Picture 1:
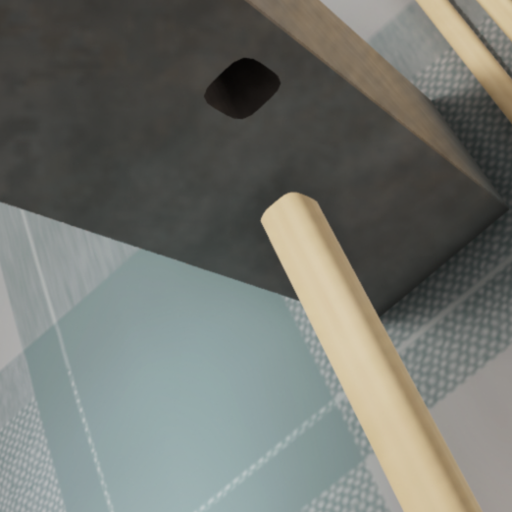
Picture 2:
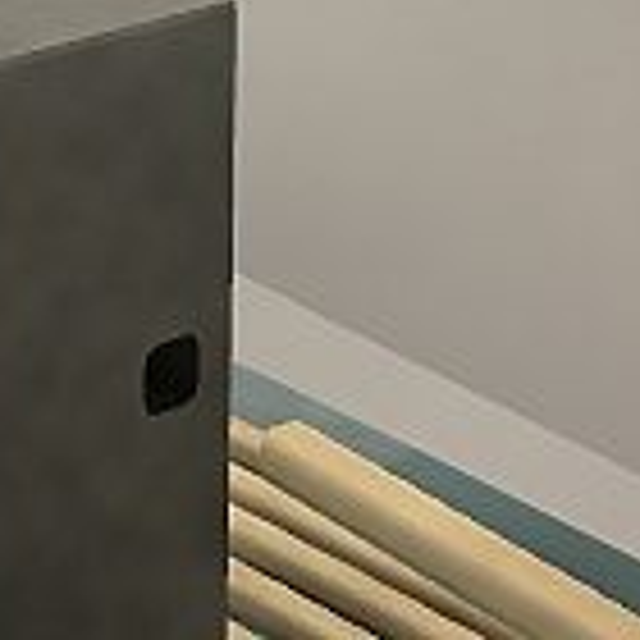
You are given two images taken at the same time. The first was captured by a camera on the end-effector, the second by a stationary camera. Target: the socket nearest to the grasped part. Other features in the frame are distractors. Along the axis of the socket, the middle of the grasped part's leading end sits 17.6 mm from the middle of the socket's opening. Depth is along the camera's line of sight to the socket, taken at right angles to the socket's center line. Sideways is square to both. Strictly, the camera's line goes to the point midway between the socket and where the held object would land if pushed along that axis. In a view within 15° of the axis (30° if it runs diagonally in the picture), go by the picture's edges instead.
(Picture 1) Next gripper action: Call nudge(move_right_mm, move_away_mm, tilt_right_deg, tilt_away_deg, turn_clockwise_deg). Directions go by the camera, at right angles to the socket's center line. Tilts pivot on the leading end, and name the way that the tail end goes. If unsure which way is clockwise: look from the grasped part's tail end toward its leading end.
nudge(2.0, -1.6, 1, -4, 0)
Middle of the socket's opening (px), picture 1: [243, 89]
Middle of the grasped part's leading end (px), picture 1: [287, 208]
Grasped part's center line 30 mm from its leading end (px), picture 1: [411, 449]
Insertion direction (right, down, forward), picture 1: [-0.49, -0.72, 0.49]
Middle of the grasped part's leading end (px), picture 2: [277, 448]
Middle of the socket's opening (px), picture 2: [171, 374]
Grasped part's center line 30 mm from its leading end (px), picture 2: [515, 588]
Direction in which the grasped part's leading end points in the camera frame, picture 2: [-0.59, -0.24, 0.77]
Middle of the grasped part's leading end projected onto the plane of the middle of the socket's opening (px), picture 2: [153, 388]
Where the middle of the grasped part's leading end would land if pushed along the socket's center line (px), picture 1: [232, 105]
